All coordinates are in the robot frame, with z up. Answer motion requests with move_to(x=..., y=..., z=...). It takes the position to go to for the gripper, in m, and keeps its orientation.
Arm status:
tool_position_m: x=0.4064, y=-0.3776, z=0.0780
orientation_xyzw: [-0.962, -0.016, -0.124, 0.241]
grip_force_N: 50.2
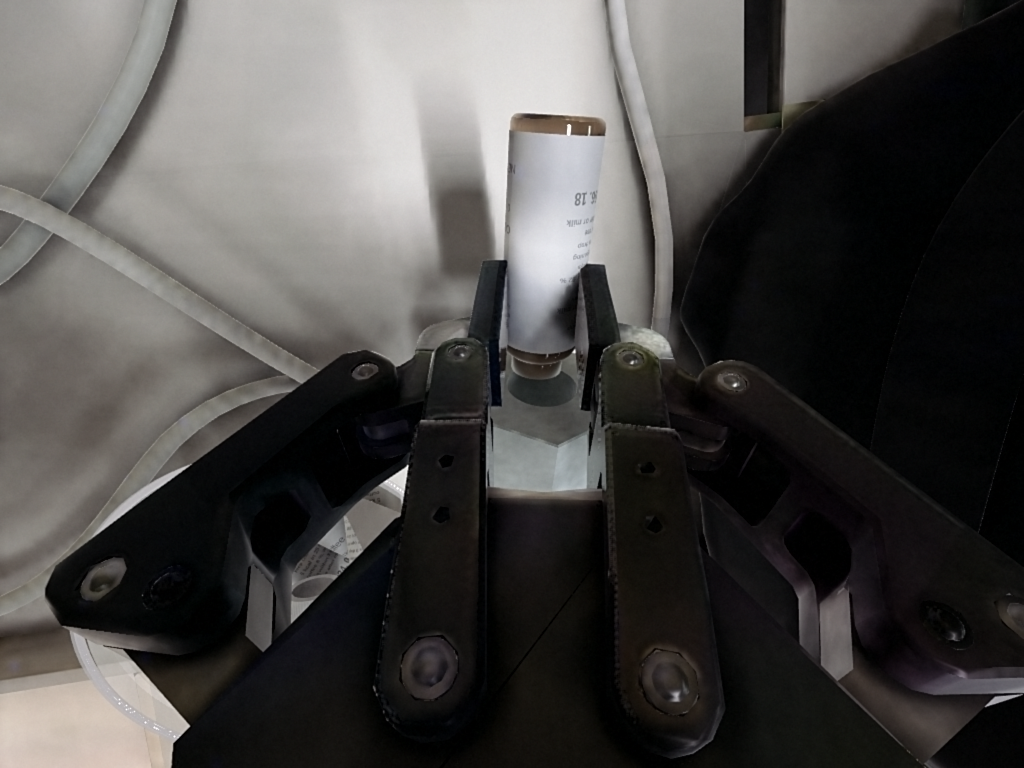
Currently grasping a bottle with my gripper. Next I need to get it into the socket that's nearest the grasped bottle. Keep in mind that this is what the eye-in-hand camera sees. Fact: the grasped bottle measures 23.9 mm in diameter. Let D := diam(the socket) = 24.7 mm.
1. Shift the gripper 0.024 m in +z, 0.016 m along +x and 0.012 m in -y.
move_to(x=0.4224, y=-0.3896, z=0.1020)
